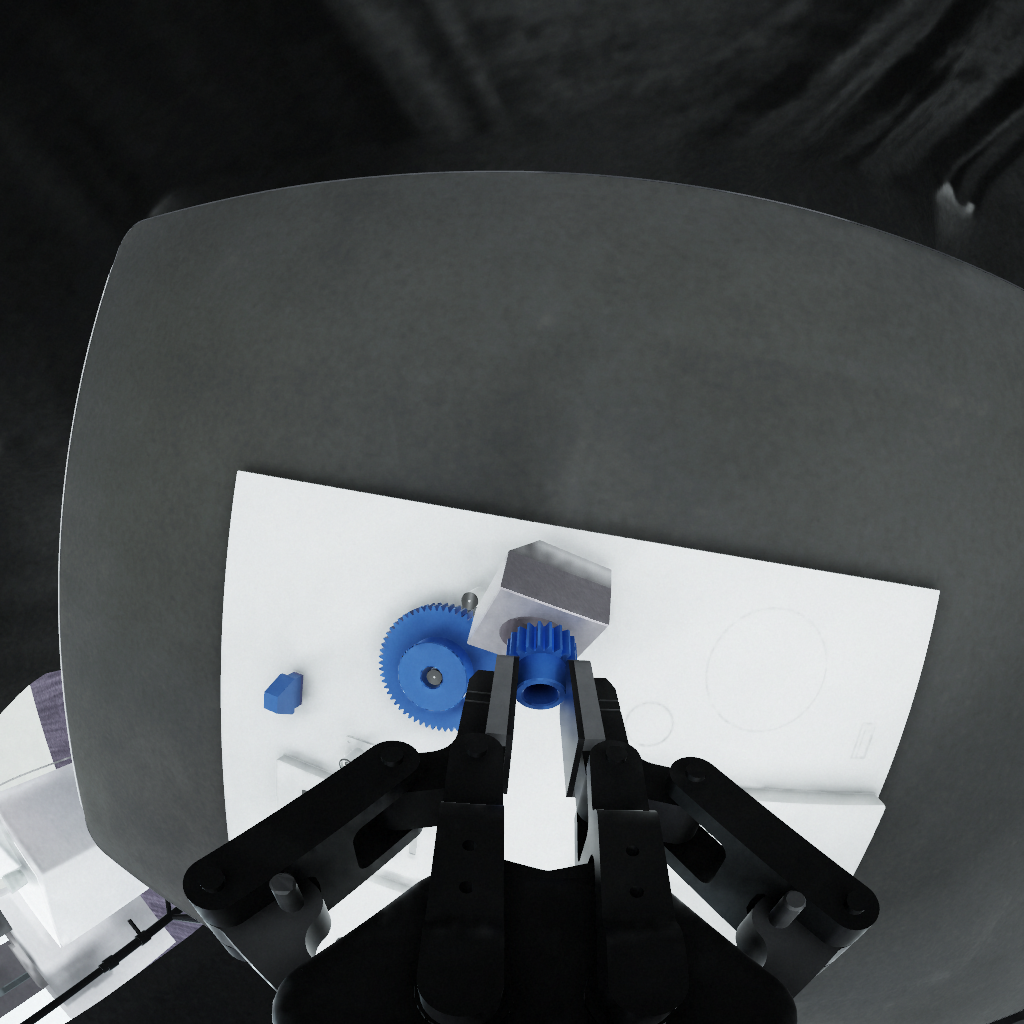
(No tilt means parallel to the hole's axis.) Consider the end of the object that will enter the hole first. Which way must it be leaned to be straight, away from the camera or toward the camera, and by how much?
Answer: Toward the camera, 11°
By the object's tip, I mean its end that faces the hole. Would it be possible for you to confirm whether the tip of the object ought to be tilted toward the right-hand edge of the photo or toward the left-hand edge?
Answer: It ought to be tilted toward the right-hand edge.
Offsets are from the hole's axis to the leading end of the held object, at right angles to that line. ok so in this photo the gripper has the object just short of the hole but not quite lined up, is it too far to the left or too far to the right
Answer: too far to the right
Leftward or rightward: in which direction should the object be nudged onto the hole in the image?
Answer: Leftward
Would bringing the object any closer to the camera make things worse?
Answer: Yes
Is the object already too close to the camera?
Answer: Yes
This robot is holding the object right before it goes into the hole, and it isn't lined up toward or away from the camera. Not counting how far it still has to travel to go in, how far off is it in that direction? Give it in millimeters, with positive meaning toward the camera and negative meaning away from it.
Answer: +2.3 mm
